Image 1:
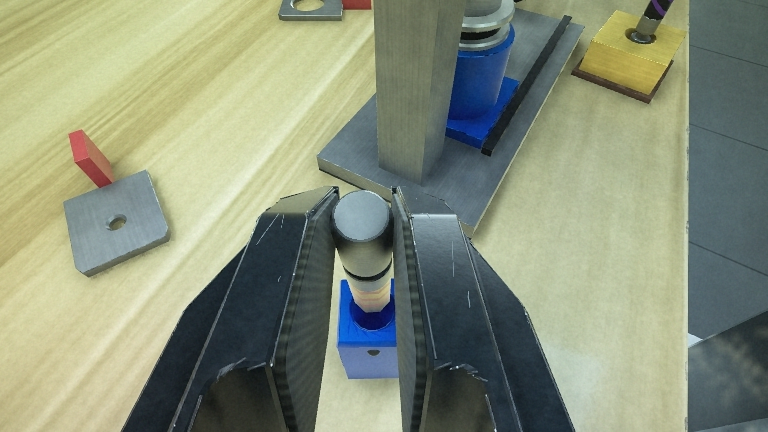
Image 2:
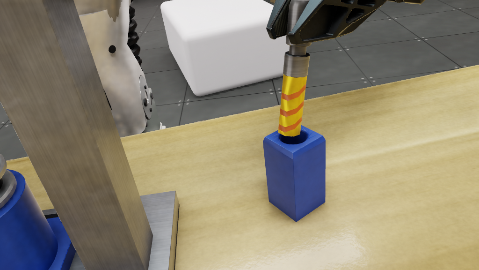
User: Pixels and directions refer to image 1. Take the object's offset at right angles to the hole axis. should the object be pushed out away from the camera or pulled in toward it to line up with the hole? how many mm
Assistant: pulled in toward the camera, 3 mm
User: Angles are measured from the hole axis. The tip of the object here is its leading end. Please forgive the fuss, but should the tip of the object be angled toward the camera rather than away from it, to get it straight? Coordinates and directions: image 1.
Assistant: Yes
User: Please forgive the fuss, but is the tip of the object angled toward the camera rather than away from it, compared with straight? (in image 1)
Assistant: No
